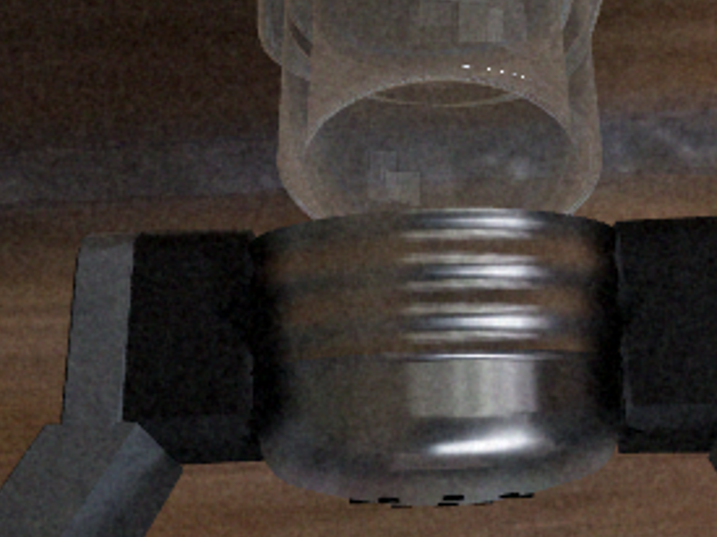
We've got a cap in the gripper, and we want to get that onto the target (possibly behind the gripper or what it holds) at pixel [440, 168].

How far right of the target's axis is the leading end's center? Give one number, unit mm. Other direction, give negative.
-0.8
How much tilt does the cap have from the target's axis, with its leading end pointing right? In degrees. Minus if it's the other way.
-1
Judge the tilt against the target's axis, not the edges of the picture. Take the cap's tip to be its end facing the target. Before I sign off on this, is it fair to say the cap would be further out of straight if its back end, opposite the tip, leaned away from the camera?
Yes
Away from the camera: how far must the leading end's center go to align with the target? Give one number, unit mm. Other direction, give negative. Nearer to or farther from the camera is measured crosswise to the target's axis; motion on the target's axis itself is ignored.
0.3
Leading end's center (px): (433,245)
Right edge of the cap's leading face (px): (617,239)
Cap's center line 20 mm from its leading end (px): (441,476)
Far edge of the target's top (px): (442,258)
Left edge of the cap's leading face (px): (249,251)
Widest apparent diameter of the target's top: 325 px
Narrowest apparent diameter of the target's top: 195 px
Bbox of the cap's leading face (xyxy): [248, 208, 617, 274]
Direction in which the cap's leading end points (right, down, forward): [-0.04, -0.97, 0.24]
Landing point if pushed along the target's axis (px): (431,166)
